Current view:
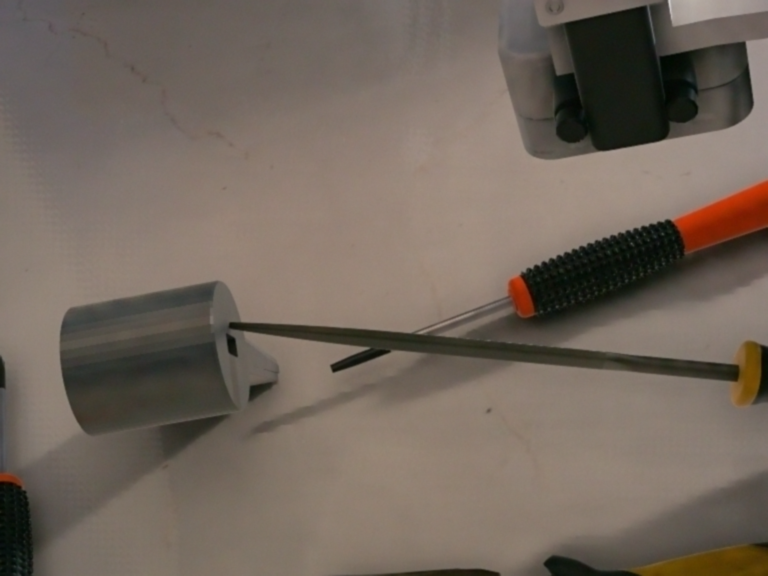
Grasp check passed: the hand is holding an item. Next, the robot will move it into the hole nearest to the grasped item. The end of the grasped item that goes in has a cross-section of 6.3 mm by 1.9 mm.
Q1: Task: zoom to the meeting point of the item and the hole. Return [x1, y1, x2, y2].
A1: [200, 240, 350, 390]
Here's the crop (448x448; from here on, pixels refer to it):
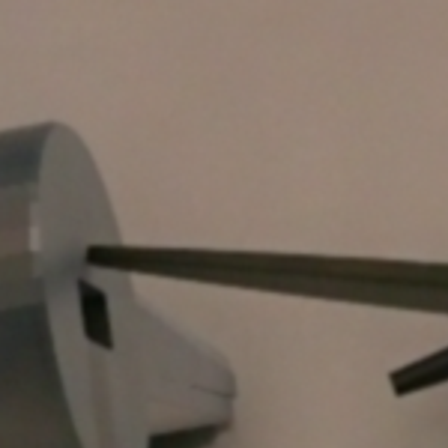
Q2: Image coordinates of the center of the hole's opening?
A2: (95, 314)
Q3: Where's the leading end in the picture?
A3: (87, 255)
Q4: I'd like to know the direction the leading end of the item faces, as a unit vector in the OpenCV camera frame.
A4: [-0.99, -0.09, 0.08]
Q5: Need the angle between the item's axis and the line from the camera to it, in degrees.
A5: 79
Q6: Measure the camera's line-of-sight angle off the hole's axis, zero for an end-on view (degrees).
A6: 77
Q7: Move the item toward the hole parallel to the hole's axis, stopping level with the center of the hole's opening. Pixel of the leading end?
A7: (83, 255)
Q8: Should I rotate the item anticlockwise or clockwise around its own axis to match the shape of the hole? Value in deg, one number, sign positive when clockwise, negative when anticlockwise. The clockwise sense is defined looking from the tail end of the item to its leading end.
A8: -13
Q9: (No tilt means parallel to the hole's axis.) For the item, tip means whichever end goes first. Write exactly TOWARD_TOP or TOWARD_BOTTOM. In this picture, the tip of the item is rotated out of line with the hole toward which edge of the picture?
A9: TOWARD_TOP
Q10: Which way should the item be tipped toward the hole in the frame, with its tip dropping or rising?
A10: dropping
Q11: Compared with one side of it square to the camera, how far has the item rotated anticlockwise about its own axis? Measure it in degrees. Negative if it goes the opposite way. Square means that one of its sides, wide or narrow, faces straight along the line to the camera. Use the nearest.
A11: -20
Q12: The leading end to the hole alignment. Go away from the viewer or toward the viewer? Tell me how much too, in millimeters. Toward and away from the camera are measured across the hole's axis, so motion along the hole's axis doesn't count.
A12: 0.6 mm away
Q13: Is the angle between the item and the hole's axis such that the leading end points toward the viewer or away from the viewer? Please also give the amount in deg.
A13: 2° toward
